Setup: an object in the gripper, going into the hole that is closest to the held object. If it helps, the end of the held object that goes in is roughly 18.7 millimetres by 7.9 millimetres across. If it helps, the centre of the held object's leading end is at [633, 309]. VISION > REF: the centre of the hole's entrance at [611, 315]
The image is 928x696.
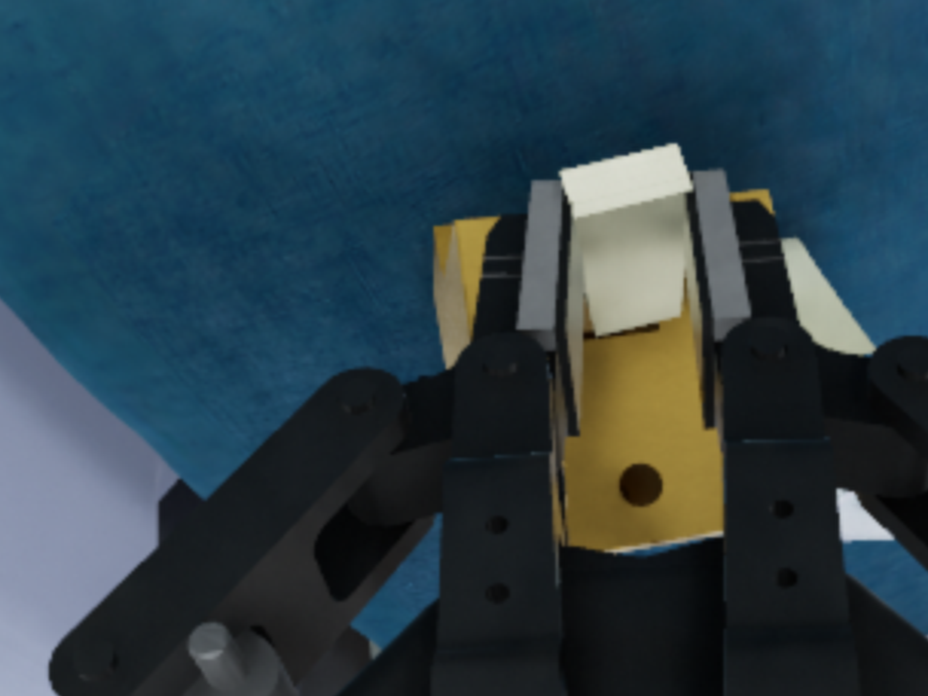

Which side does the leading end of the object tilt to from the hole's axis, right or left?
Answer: Right
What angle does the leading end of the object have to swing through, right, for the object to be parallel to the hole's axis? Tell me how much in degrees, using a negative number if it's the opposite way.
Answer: -13
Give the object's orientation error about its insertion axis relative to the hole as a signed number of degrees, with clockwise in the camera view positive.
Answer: -4°
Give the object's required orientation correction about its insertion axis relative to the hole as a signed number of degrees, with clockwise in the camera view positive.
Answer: 4°
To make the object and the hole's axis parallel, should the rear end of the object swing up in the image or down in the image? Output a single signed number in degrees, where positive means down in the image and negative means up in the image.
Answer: 0
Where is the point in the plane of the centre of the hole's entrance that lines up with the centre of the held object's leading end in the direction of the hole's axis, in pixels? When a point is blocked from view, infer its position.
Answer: [628, 315]
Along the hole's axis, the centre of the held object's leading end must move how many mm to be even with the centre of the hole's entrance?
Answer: 5 mm
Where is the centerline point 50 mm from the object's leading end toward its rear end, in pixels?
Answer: [629, 234]
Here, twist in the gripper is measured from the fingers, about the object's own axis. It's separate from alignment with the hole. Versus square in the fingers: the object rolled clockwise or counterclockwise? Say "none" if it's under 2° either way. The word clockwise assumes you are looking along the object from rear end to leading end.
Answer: Counterclockwise
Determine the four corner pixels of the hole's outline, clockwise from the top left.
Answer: [562, 300], [652, 290], [660, 330], [569, 342]
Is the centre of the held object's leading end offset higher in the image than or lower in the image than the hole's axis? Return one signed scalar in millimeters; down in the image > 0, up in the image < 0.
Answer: 0
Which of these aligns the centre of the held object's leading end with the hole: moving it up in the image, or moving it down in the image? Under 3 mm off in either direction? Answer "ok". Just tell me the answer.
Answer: ok
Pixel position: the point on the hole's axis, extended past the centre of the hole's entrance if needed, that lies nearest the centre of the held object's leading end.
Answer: [616, 309]
